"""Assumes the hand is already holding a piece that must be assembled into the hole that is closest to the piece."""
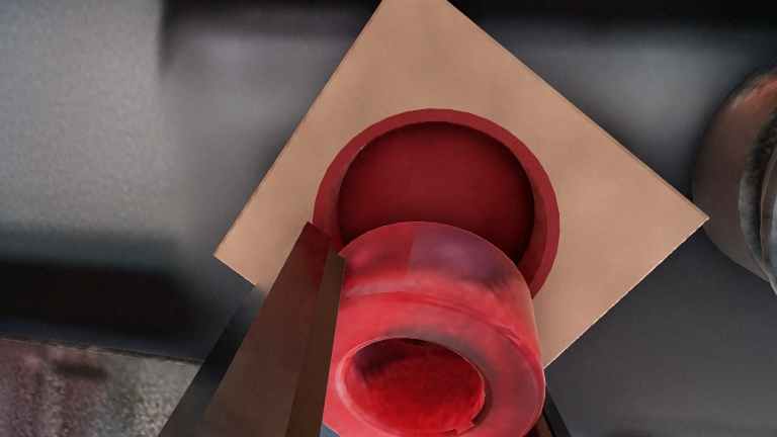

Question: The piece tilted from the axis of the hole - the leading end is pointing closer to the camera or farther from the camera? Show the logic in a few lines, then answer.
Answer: If it were straight, the piece would be seen about 28° from end-on
It's seen about 43° from end-on
Its rear end leans 43 - 28 = 15° farther from the camera, so its leading end points closer to the camera
So: Closer
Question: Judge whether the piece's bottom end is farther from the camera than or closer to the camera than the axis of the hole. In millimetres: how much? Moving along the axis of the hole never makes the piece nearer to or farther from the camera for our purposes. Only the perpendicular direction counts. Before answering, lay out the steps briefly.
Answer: Leading end at (424, 306), hole at (432, 234)
Gap along the axis ≈ 4.7 mm
Pushed straight in, it lands at (425, 292)
Its miss has a component of 58.5 px farther from the camera
Scale that way ≈ 5.9 px/mm
Offset = 58.5 / 5.9 = 9.9 mm
So: Farther, 9.9 mm
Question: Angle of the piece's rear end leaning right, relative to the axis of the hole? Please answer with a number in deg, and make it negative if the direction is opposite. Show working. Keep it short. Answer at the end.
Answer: Leading end at (424, 306)
10 mm back along its center line: (417, 358)
If it were straight, that would be at (421, 343)
The difference has a component of 3.1 px left
At about 7.73 px/mm, that's 3.1 / 7.73 = 0.4 mm
Its rear end leans asin(0.4 / 10) = 2° that way, so its leading end points right
So: -2
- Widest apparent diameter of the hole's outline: 223 px
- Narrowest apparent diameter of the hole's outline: 210 px
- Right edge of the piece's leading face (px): (530, 319)
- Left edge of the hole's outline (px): (323, 225)
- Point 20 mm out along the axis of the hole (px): (428, 292)
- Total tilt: 15 deg
